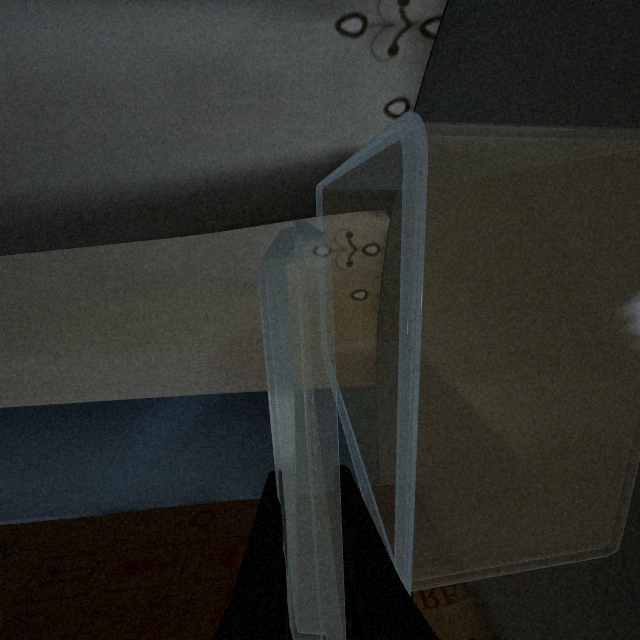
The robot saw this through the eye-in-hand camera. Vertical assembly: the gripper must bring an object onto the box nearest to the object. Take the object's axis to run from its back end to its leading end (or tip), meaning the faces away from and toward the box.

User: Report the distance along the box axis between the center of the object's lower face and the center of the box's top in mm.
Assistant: 9 mm
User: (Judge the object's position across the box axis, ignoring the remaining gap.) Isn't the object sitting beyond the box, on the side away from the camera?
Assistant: Yes
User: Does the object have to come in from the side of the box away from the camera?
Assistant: Yes
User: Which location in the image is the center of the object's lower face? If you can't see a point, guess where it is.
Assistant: (315, 353)
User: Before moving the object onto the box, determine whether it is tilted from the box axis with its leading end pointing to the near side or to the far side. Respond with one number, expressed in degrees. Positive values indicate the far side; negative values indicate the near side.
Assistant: -2
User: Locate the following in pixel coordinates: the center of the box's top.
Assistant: (338, 306)
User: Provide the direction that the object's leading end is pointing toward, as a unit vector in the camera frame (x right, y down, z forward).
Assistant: [1.00, -0.07, 0.05]
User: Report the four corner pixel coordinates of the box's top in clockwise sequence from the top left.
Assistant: (315, 184), (408, 106), (395, 616), (321, 352)
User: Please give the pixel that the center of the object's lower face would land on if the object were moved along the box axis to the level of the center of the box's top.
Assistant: (337, 351)
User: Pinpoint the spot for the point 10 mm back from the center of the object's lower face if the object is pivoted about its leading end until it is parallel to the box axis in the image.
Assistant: (292, 354)
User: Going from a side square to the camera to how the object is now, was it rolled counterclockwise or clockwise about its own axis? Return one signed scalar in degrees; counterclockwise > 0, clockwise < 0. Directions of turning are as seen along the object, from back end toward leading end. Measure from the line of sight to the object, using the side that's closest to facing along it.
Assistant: -21
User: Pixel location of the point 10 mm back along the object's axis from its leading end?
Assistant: (292, 355)
